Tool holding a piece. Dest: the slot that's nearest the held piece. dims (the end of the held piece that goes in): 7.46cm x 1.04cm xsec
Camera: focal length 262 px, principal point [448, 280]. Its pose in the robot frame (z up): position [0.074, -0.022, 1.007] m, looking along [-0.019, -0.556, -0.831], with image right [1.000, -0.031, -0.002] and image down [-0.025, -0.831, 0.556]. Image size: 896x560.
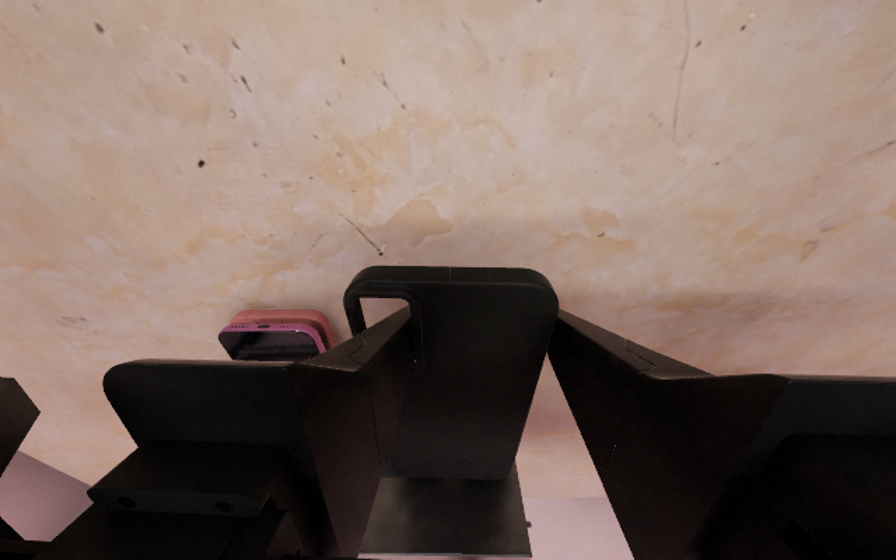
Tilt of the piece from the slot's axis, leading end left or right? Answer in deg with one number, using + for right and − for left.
-1

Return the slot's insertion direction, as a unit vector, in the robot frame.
[0.00, -1.00, 0.00]

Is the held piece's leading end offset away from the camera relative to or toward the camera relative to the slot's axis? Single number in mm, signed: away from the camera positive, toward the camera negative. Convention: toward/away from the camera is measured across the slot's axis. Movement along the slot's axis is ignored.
-8

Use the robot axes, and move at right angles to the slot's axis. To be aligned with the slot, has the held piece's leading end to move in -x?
Yes

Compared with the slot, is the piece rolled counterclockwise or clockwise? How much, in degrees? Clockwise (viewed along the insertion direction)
Clockwise, 2°
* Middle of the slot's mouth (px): [415, 467]
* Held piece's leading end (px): [450, 469]
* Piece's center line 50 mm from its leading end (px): [450, 429]
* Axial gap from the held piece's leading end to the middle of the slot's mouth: 5 mm
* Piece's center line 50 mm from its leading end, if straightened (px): [447, 429]
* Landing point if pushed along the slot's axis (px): [450, 472]
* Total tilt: 1°
